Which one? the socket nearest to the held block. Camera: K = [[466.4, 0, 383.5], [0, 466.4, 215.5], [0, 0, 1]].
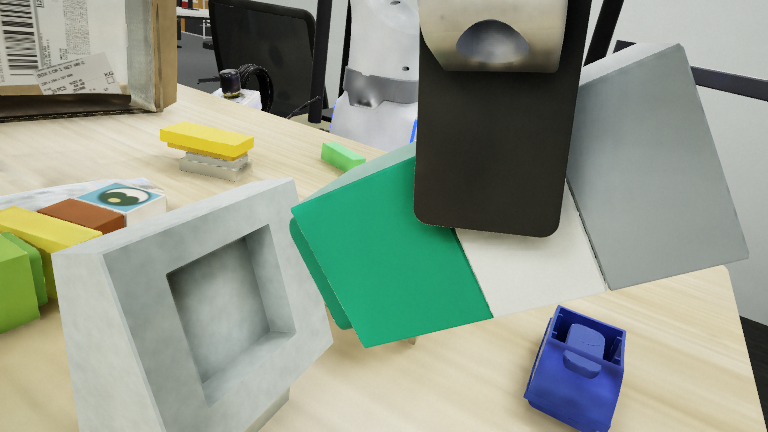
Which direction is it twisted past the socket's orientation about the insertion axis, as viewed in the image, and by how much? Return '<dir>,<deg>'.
counterclockwise,3
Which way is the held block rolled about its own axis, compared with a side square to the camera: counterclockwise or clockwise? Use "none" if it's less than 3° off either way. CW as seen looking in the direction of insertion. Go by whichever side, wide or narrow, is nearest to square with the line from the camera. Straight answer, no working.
counterclockwise
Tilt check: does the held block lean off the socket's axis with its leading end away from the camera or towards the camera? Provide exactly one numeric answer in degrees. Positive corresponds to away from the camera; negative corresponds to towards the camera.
0
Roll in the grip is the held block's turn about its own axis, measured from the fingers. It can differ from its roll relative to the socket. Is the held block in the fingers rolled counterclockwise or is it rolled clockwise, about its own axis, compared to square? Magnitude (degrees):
counterclockwise, 1°
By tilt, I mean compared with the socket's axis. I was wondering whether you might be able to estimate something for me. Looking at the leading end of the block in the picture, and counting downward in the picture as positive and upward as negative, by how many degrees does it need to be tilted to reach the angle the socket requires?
-16°
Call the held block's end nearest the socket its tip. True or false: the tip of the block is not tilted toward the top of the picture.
True
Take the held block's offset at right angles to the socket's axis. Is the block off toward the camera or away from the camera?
toward the camera
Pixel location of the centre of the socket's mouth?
[241, 308]
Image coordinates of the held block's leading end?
[339, 254]
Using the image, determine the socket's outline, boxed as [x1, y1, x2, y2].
[164, 223, 297, 408]
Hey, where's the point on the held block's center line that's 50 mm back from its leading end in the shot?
[561, 179]
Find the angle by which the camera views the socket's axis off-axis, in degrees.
45°
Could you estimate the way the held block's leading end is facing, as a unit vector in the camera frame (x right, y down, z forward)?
[-0.85, 0.31, 0.42]
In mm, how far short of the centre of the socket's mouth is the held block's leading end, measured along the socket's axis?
33.1 mm
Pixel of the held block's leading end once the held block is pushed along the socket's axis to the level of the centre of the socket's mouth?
[234, 256]
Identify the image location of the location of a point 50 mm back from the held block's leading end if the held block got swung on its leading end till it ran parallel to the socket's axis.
[574, 252]
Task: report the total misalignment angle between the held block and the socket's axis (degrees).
16°
